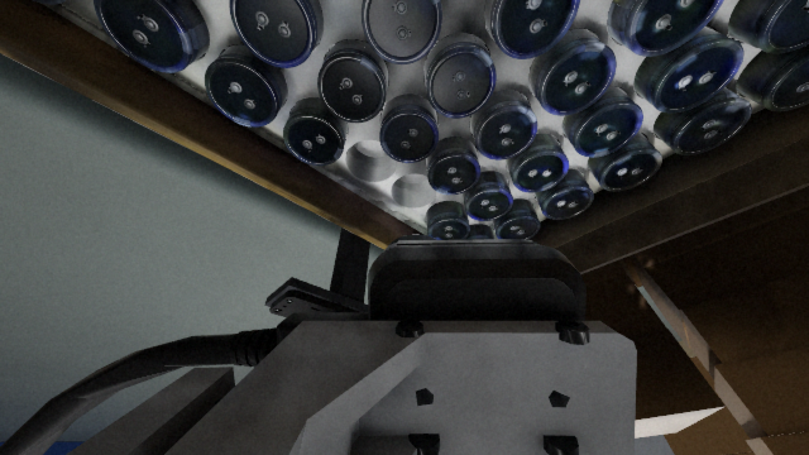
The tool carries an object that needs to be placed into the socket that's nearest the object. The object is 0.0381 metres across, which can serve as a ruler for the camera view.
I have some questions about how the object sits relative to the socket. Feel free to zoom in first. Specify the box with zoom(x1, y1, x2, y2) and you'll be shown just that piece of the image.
zoom(340, 130, 510, 300)
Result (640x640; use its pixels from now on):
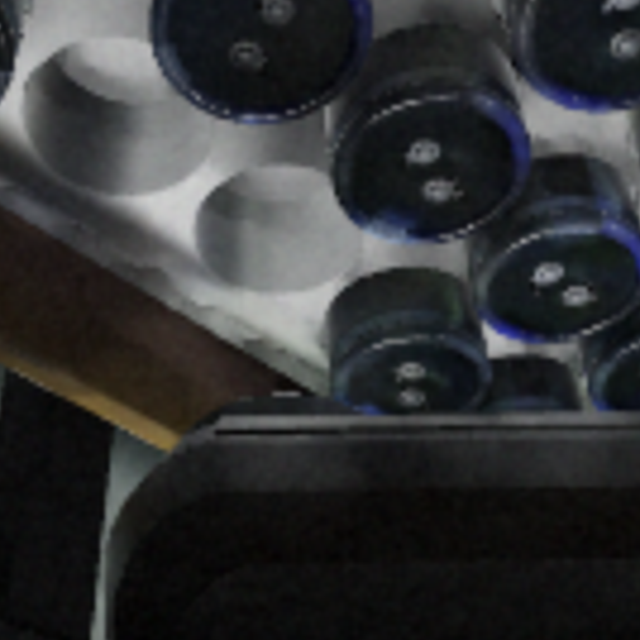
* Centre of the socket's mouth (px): (279, 234)
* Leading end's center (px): (285, 451)
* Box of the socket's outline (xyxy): [194, 167, 366, 294]
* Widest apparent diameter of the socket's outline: 173 px
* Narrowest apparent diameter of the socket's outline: 127 px
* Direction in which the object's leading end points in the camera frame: [0.01, -0.80, 0.60]
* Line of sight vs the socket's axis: 43°
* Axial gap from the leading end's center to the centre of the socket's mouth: 67 mm
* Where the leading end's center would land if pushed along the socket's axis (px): (279, 201)
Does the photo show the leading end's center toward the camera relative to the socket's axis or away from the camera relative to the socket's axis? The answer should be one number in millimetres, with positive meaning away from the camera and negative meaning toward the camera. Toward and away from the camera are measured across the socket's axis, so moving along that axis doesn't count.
-10
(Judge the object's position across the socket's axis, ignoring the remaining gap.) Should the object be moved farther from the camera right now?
Yes
